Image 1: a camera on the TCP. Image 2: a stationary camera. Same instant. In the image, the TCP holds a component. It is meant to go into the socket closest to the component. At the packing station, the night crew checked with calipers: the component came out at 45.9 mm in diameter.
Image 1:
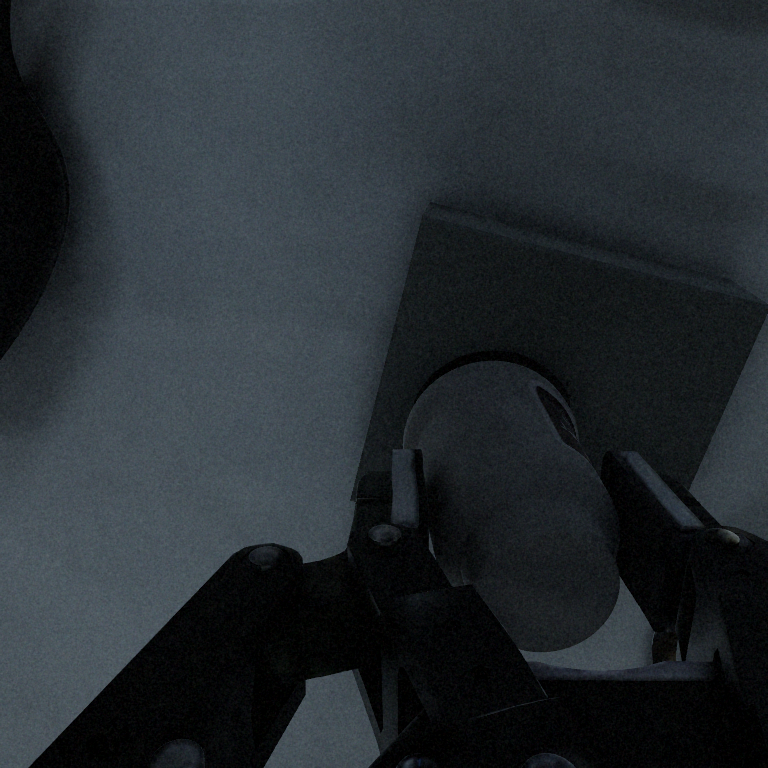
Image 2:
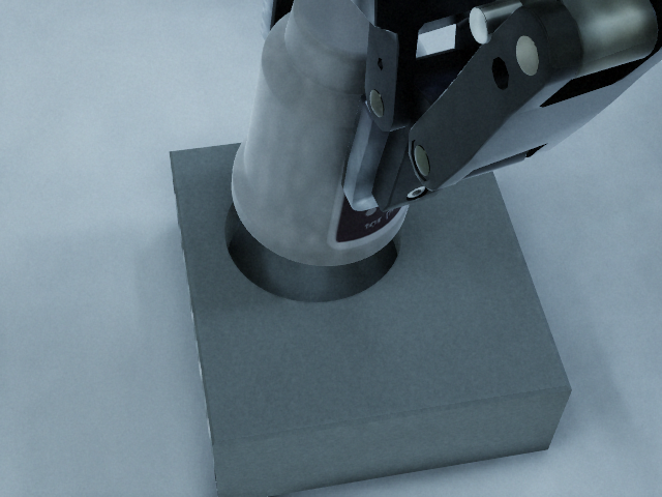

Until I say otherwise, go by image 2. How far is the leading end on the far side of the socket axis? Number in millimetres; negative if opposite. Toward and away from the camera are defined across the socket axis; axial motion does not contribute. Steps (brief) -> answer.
Image 2: leading end at (319, 192), socket at (313, 229)
Image 1: leading end at (487, 441), socket at (491, 429)
Let g be the gap along the axis, d the offset away from image 2's camera, and s the offset to the right in image 2
s ≈ 1.3 mm
In image 2 it looks 9.6 mm out along the axis: 0.61 g + 0.79 d = 9.6
In image 1 it looks 3.1 mm out along the axis: 0.4 g - 0.46 d - 0.79 s = 3.1
Solving: g = 12.9 mm, d = 2.2 mm
Answer: +2.2
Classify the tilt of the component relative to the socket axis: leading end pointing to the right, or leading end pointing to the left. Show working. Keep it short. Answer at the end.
Leading end at (319, 192)
50 mm back along its center line: (345, 68)
If it were straight, that would be at (325, 51)
The difference has a component of 20.4 px to the right
At about 4.48 px/mm, that's 20.4 / 4.48 = 4.6 mm
Its back end leans asin(4.6 / 50) = 5° that way, so its leading end points to the left
Answer: left
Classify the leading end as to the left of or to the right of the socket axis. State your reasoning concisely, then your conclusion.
Leading end at (319, 192), socket at (313, 229)
Gap along the axis ≈ 13.0 mm
Pushed straight in, it lands at (318, 223)
Its miss has a component of 5.0 px to the right
Scale that way ≈ 3.74 px/mm
Offset = 5.0 / 3.74 = 1.3 mm
Answer: right
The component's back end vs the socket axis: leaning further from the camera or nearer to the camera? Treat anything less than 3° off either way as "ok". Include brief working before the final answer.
Leading end at (319, 192)
50 mm back along its center line: (345, 68)
If it were straight, that would be at (325, 51)
The difference has a component of 14.8 px nearer to the camera
At about 3.17 px/mm, that's 14.8 / 3.17 = 4.7 mm
Its back end leans asin(4.7 / 50) = 5° that way, so its leading end points further from the camera
Answer: nearer
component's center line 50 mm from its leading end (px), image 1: (521, 534)
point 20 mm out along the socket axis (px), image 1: (492, 460)
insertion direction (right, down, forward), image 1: [0.12, -0.34, 0.93]
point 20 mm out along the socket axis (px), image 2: (315, 181)
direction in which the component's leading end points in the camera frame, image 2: [-0.12, 0.51, 0.85]
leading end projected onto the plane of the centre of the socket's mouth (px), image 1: (487, 422)
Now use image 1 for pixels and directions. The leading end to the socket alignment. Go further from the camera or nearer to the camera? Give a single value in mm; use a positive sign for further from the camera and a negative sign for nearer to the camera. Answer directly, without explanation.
+2.2
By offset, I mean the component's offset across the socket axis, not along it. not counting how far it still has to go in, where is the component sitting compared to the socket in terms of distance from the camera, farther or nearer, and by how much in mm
nearer, 2.2 mm
